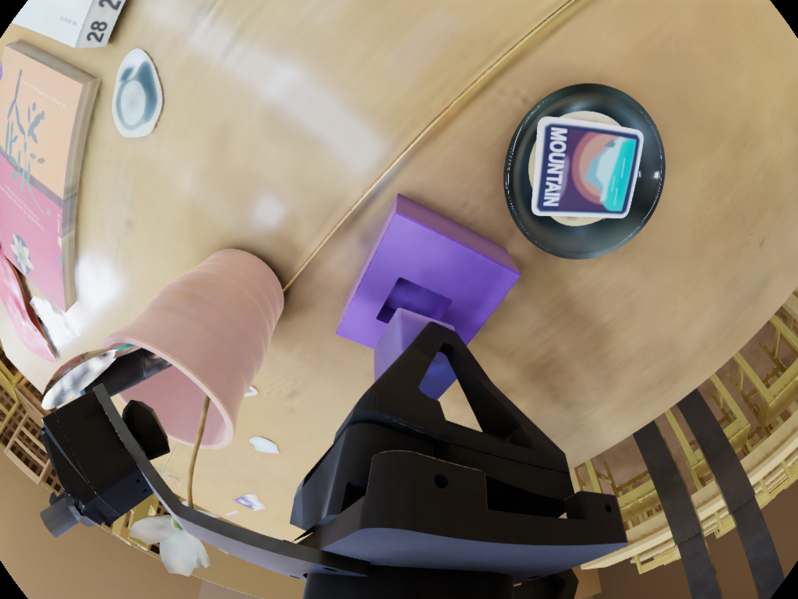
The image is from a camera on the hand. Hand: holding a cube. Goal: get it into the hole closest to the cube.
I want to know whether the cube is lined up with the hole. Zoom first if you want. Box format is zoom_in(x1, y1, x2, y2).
zoom_in(350, 230, 490, 370)
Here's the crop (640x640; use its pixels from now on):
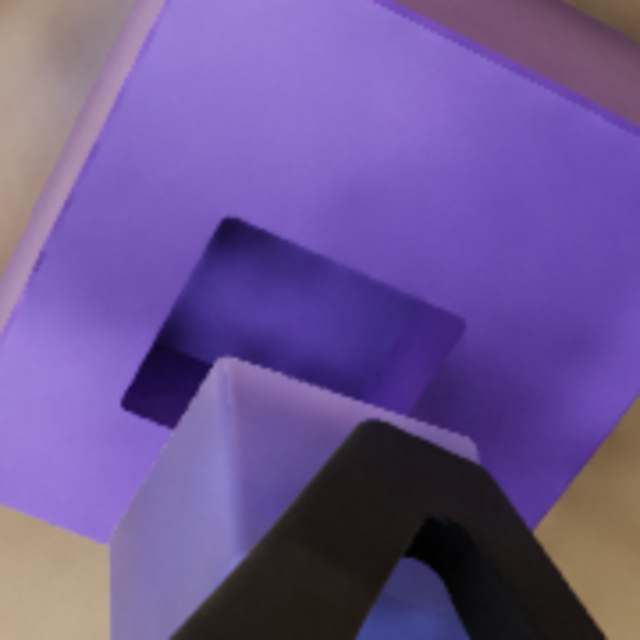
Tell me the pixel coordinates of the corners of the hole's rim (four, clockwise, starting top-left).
(225, 212), (471, 321), (348, 499), (117, 407)
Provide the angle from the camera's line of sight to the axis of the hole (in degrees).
35°
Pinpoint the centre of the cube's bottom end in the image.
(288, 488)
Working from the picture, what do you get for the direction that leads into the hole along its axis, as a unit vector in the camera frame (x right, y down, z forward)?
[0.03, -0.55, 0.83]
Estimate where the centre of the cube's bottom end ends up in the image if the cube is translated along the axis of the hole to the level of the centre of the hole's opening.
(287, 366)
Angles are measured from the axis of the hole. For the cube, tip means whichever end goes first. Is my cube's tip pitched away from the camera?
No.
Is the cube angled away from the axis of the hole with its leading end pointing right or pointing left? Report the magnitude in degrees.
left, 5°
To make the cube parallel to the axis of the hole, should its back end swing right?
no
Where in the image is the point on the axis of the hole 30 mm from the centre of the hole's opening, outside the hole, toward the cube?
(292, 538)
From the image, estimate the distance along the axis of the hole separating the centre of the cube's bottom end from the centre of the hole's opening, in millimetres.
22.1 mm
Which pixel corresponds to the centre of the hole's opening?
(290, 365)
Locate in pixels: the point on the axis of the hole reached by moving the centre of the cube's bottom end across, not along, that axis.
(292, 488)
